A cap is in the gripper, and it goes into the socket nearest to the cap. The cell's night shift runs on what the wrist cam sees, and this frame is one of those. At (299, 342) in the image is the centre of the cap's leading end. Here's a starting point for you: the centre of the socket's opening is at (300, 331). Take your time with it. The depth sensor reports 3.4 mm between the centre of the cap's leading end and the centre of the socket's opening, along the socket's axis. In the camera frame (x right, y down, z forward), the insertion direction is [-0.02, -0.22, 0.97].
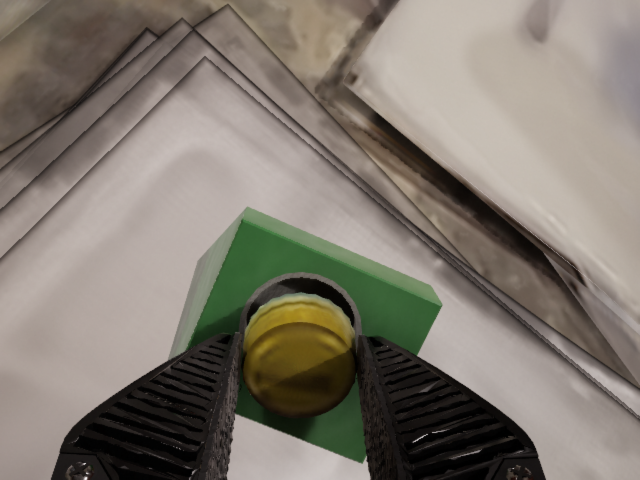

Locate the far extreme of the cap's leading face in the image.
(299, 390)

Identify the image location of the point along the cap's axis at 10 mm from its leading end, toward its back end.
(299, 363)

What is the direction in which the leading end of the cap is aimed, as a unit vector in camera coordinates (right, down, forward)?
[-0.02, -0.37, 0.93]

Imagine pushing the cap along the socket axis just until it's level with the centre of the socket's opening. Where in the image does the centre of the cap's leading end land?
(299, 337)

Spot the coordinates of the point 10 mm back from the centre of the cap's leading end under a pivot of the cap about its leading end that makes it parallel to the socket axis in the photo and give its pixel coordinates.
(299, 357)

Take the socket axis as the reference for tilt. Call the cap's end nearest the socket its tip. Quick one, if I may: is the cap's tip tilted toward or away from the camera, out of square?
Toward

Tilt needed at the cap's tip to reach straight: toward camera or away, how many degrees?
Away, 8.9°

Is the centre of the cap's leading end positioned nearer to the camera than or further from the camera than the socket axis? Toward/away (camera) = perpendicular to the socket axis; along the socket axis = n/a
further

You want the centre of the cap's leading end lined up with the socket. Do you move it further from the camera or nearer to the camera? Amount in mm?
nearer, 1.7 mm
